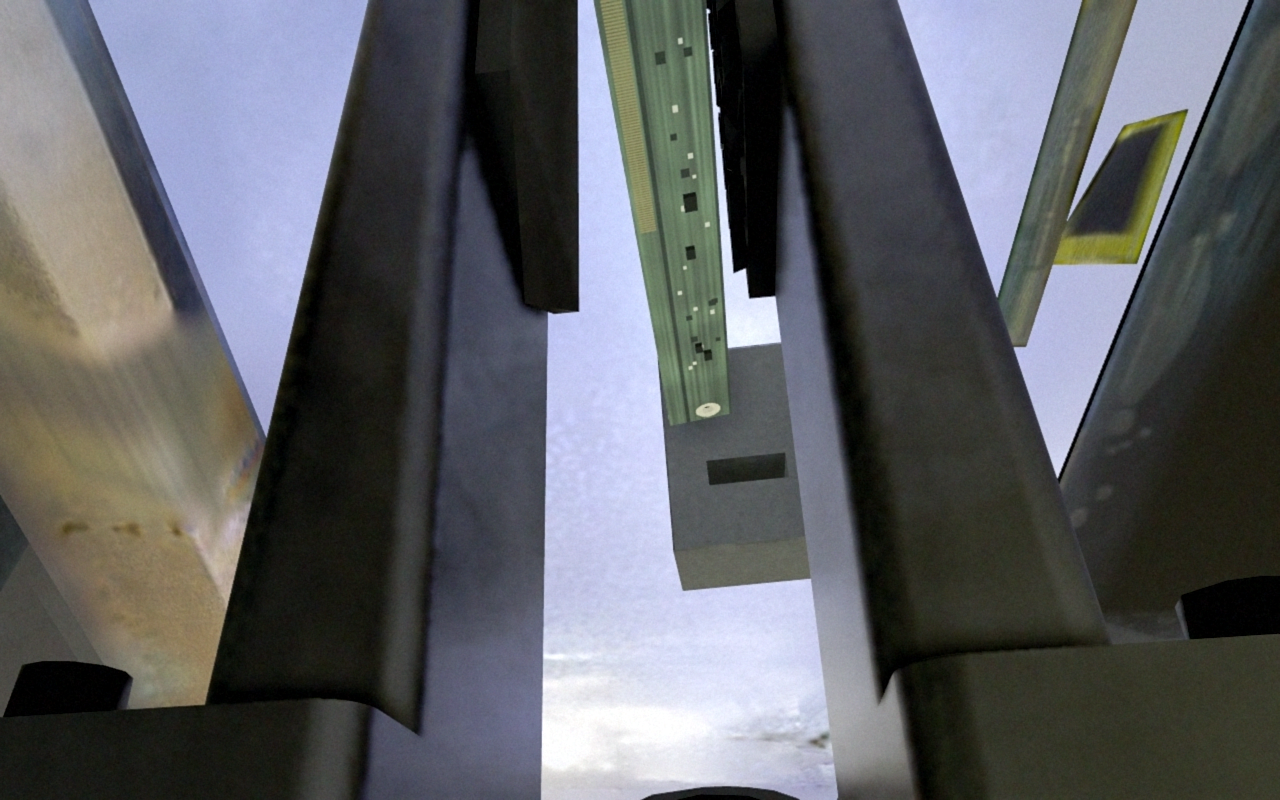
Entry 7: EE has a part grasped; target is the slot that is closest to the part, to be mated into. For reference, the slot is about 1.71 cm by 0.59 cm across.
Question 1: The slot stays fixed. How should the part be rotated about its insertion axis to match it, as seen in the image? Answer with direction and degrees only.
clockwise 6 degrees
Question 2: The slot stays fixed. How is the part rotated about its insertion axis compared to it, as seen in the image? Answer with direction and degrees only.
counterclockwise 6 degrees
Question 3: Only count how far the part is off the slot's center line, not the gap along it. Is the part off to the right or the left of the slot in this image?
The left
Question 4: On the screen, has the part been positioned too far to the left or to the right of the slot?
It has been positioned too far to the left.
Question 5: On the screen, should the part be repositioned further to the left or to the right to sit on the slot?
It should be repositioned further to the right.
